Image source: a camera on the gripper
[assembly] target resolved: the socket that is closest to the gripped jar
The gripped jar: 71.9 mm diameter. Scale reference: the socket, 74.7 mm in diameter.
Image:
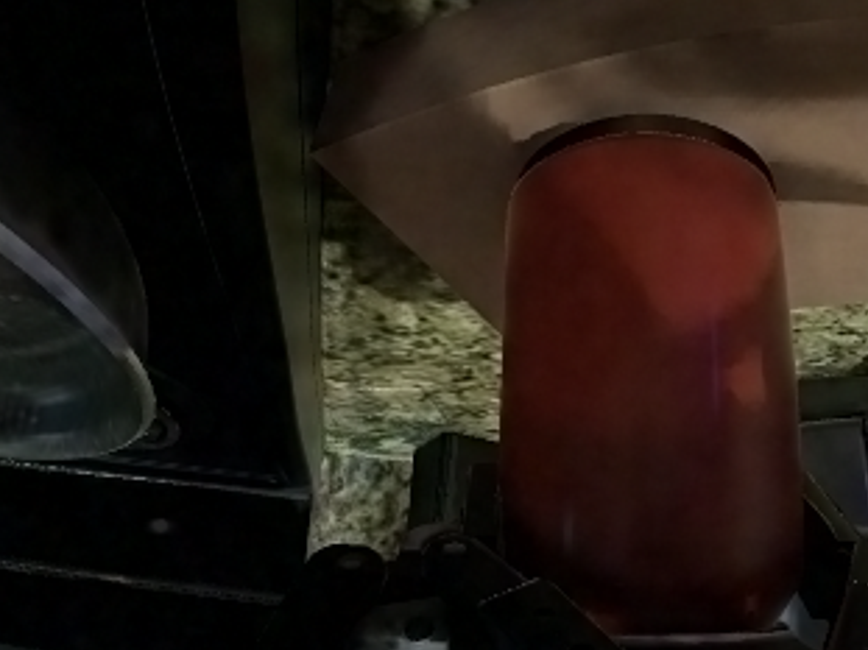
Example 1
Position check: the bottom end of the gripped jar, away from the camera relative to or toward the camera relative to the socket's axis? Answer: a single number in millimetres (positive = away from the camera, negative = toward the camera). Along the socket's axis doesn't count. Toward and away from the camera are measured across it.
-8.6
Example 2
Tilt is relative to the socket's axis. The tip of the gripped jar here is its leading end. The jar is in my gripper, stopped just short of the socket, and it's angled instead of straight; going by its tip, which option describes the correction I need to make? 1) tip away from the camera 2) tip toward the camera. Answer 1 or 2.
1
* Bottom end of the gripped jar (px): (642, 204)
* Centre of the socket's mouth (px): (645, 206)
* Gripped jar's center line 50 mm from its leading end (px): (648, 380)
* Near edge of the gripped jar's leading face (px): (637, 128)
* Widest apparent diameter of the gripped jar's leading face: 254 px
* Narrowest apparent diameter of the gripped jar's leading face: 132 px
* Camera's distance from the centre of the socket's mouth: 19.2 cm
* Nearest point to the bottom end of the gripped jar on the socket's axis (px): (646, 223)
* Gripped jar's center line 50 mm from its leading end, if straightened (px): (648, 372)
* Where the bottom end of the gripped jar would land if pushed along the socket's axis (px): (641, 187)
